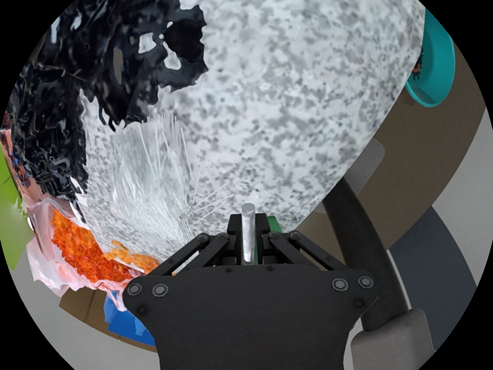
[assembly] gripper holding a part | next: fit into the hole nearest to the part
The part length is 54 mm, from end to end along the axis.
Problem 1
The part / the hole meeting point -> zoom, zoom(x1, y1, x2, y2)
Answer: zoom(200, 180, 300, 280)
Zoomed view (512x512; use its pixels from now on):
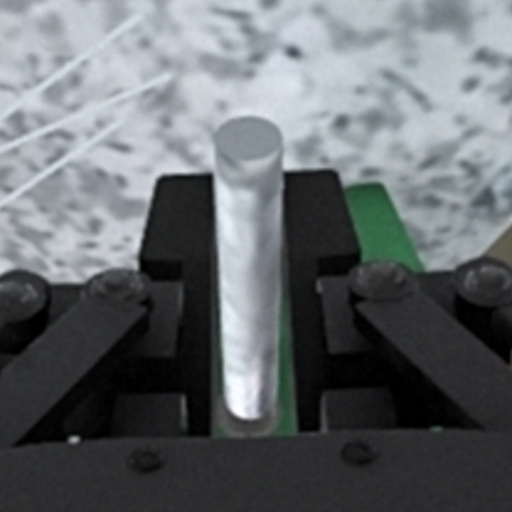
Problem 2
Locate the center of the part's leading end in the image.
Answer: (251, 397)
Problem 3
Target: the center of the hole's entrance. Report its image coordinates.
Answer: (248, 411)
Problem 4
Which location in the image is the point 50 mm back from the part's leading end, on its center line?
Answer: (248, 166)
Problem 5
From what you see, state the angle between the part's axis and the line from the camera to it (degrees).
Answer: 32 degrees
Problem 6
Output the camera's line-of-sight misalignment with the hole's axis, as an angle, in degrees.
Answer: 27 degrees
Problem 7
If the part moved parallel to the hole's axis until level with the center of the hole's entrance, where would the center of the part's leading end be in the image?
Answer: (251, 422)
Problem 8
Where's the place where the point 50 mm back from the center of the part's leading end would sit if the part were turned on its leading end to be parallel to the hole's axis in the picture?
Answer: (248, 192)
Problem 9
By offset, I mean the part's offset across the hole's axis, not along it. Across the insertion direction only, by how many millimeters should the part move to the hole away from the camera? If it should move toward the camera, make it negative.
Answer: +2 mm
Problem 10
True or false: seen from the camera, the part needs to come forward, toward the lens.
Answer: False
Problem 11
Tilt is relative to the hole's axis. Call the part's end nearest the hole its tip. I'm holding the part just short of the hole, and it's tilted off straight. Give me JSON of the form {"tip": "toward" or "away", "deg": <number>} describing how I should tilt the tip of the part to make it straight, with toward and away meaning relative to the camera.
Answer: {"tip": "away", "deg": 5}
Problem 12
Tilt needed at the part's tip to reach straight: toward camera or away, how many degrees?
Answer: Away, 5°
